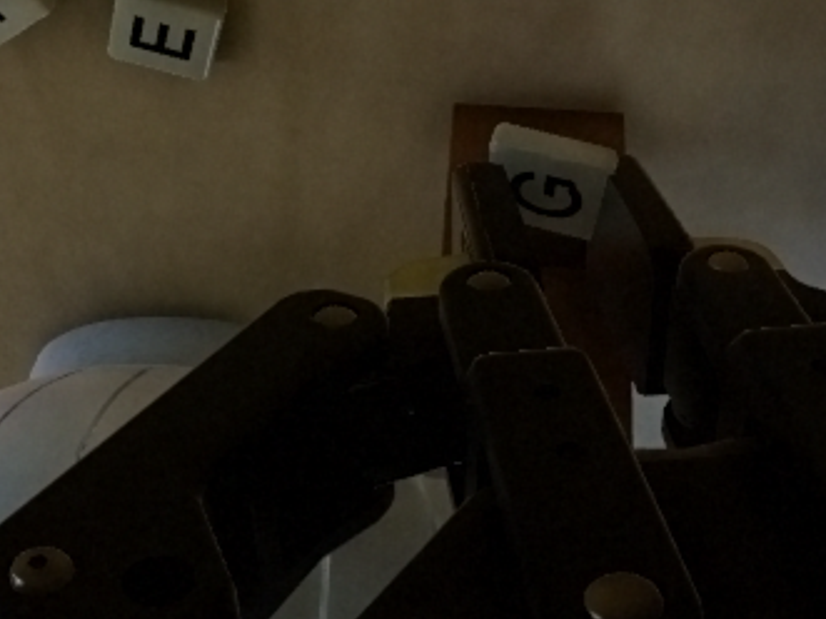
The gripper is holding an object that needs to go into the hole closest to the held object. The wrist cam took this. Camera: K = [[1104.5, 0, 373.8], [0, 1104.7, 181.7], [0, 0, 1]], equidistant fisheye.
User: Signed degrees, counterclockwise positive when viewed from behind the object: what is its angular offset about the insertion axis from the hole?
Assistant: -14

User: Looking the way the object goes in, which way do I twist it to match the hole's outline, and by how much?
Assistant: Counterclockwise, 14°

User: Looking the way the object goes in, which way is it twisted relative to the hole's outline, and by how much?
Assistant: Clockwise, 14°

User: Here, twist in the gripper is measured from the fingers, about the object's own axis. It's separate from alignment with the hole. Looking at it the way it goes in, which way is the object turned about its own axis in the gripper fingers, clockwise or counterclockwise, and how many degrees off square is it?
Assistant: 23° clockwise

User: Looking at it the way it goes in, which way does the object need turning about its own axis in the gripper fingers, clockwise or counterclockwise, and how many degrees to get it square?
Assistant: 23° counterclockwise
